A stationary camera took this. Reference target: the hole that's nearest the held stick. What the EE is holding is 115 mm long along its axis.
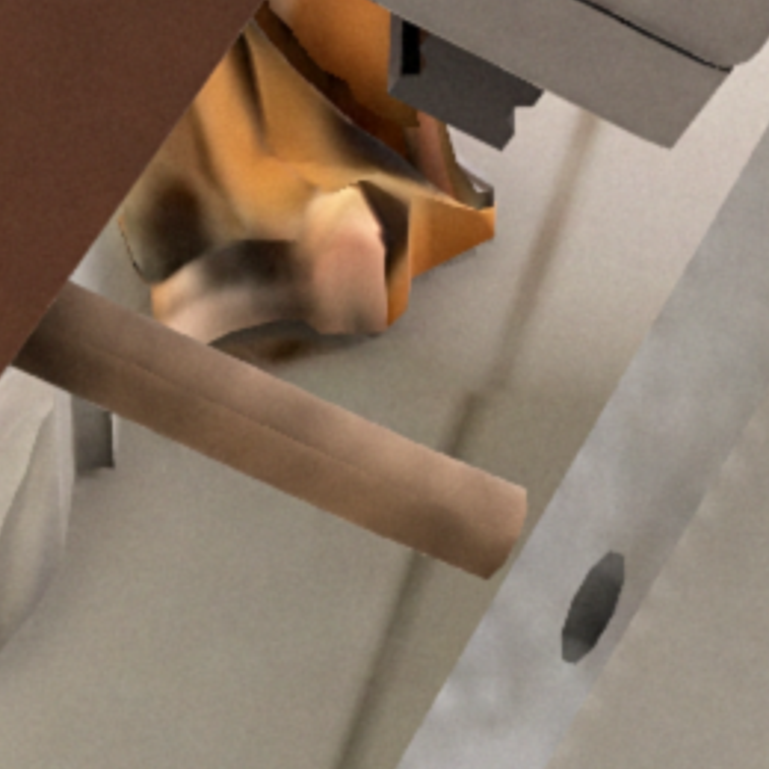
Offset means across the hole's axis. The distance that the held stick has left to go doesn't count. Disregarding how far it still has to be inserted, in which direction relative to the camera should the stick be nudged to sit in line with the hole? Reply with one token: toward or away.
away
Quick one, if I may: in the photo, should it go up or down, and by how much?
Down, 2.1 mm
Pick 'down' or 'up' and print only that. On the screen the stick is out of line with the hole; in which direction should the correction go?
down
